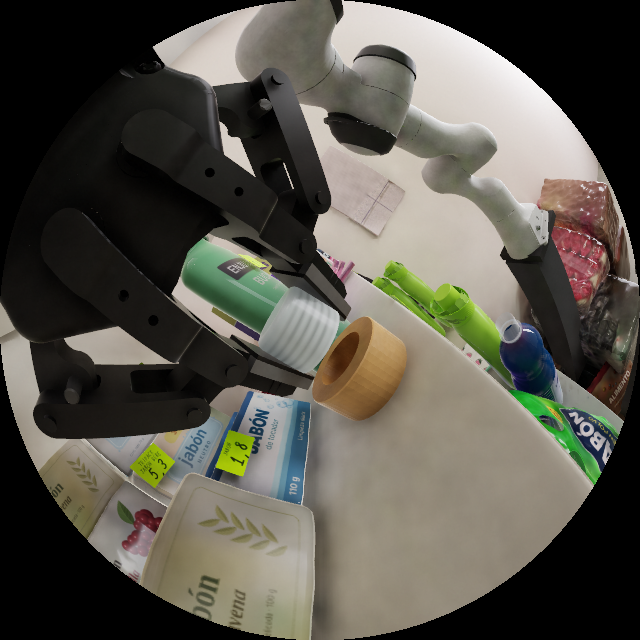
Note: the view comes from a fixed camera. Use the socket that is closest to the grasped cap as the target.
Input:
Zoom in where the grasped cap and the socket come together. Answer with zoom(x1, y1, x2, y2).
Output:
zoom(260, 250, 450, 440)
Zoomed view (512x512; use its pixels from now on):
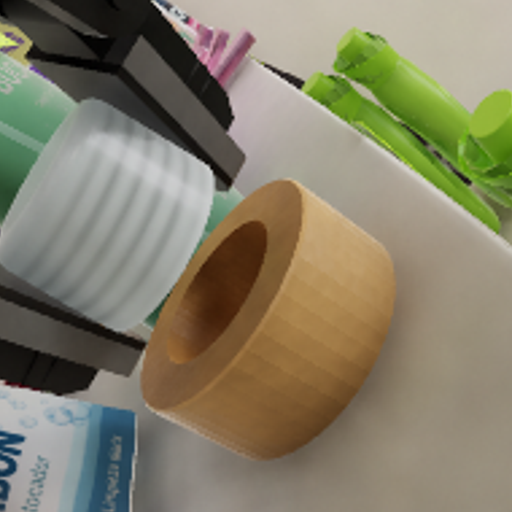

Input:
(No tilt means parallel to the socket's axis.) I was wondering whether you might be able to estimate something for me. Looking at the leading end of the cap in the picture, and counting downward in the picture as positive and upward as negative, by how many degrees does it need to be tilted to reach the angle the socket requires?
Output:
+3°

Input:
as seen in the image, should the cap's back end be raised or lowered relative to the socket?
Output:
it should be raised.

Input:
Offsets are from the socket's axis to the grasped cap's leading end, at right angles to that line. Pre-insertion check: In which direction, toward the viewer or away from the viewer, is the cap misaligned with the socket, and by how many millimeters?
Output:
Toward the viewer, 13.7 mm

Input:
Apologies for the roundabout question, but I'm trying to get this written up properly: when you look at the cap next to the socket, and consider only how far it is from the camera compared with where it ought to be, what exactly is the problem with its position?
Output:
It's too close to the camera

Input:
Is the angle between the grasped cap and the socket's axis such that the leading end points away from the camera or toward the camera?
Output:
Away

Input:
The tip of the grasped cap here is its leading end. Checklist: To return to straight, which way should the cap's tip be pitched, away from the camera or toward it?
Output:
The tip should be pitched 6° toward the camera.

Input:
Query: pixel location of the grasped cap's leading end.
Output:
(157,246)

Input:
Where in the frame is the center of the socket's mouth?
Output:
(214,290)

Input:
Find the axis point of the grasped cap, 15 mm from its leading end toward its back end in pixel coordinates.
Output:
(77,199)

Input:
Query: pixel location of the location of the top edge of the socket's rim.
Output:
(258,220)

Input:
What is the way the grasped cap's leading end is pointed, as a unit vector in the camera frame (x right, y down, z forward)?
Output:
[0.82, 0.50, 0.28]

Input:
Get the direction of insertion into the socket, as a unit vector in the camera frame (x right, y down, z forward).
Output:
[0.82, 0.55, 0.17]

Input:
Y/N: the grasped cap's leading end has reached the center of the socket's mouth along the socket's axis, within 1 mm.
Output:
No

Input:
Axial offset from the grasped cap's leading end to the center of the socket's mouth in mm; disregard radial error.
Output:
17.0 mm

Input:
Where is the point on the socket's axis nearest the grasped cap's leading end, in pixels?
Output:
(140,242)

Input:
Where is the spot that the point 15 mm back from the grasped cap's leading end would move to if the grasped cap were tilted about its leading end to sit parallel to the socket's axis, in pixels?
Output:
(78,195)

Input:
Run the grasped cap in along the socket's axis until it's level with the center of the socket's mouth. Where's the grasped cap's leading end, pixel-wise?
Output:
(241,299)

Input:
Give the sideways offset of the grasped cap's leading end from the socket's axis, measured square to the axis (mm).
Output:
13.8
